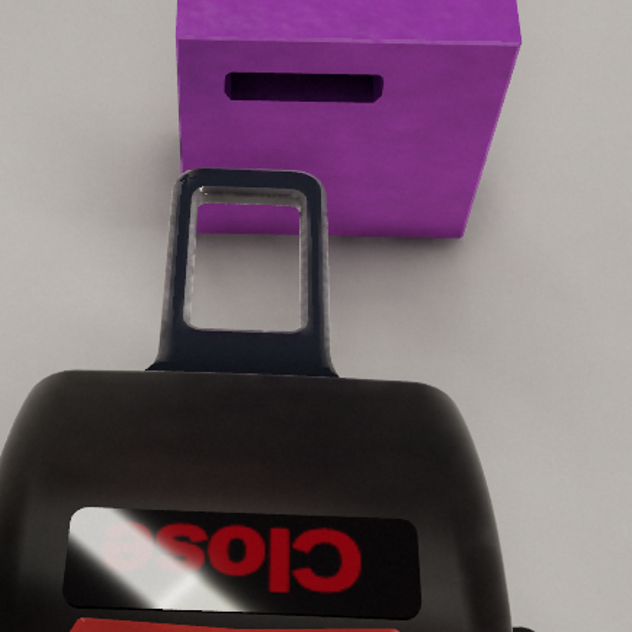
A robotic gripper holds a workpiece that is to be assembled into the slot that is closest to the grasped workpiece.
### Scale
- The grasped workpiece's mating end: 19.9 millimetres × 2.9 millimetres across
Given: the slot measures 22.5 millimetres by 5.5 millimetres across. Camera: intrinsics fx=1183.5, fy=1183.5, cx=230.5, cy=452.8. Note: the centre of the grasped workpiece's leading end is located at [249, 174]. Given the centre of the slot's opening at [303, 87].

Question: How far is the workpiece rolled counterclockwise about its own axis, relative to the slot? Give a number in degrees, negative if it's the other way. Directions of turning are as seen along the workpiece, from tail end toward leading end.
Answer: 0

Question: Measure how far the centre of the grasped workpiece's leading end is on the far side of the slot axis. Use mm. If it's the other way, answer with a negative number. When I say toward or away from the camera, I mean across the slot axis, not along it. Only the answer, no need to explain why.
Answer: -5

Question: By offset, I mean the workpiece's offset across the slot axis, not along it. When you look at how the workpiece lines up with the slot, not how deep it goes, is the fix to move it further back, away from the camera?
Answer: Yes

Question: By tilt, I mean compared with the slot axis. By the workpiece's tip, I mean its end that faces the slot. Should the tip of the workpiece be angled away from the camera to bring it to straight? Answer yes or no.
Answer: no

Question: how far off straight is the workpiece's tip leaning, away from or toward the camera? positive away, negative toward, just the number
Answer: +9°

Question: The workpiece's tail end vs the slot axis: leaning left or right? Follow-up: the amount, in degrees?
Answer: left, 1°

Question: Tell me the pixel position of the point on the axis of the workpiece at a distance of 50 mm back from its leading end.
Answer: [240, 491]

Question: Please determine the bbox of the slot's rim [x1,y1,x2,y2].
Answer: [224, 71, 385, 103]

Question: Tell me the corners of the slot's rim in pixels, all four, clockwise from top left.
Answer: [224, 71], [385, 74], [380, 103], [224, 100]

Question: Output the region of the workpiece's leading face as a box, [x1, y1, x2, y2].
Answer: [182, 164, 318, 184]

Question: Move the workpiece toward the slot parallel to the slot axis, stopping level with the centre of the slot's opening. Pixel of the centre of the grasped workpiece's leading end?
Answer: [250, 64]

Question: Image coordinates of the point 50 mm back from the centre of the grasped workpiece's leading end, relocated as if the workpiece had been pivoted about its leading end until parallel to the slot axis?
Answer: [246, 524]

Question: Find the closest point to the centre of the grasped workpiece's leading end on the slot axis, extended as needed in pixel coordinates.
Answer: [305, 196]
